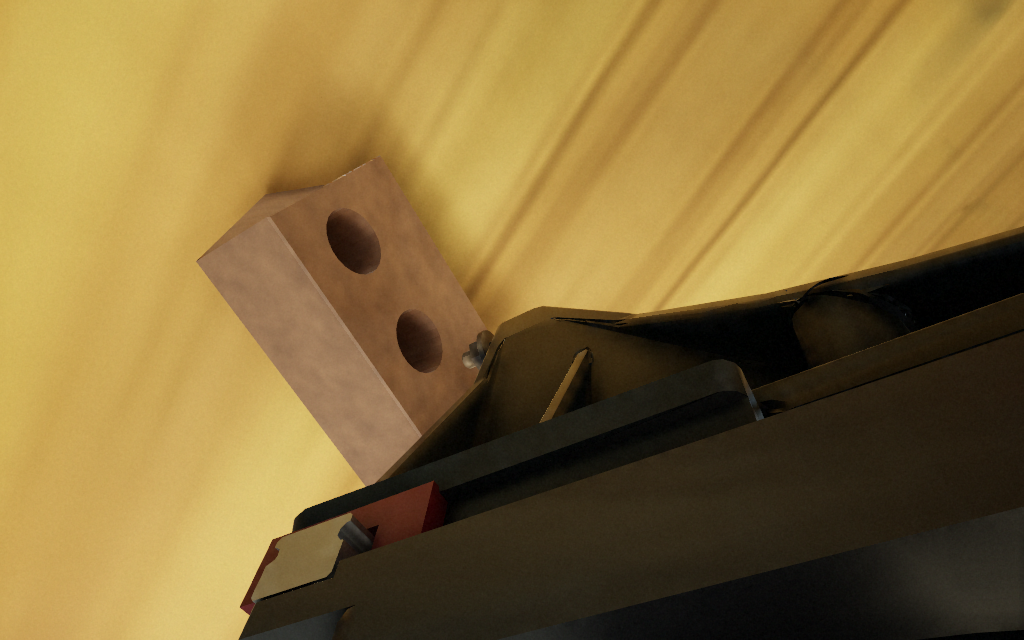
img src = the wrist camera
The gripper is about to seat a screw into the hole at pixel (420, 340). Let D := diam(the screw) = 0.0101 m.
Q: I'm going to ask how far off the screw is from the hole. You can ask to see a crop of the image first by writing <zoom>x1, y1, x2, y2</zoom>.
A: <zoom>350, 240, 540, 430</zoom>
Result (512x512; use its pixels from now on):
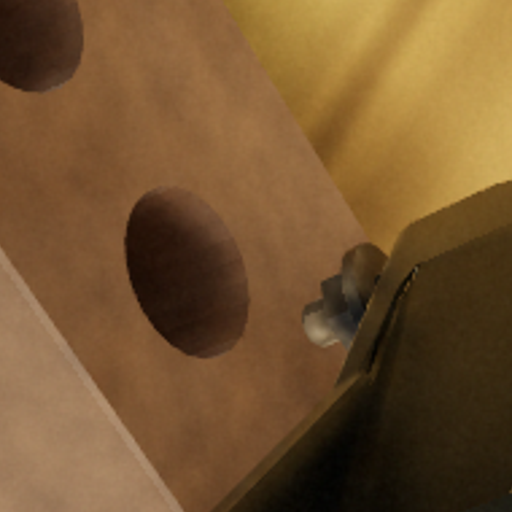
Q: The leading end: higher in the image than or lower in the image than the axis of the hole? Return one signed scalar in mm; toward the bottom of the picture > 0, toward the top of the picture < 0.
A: 8.3
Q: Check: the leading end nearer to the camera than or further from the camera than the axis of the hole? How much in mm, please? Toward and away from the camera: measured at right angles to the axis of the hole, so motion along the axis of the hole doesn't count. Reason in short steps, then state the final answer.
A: Leading end at (312, 326), hole at (189, 271)
Gap along the axis ≈ 6.1 mm
Pushed straight in, it lands at (260, 344)
Its miss has a component of 41.4 px further from the camera
Scale that way ≈ 6.9 px/mm
Offset = 41.4 / 6.9 = 6.0 mm
Answer: Further, 6.0 mm
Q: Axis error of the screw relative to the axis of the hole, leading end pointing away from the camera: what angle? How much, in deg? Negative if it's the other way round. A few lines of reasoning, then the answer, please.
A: If it were straight, the screw would be seen about 55° from end-on
It's seen about 63° from end-on
Its back end leans 63 - 55 = 8° further from the camera, so its leading end points nearer to the camera
Answer: -8
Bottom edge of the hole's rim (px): (220, 356)
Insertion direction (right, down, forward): [-0.81, 0.30, 0.50]
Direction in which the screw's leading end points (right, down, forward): [-0.86, 0.36, 0.36]
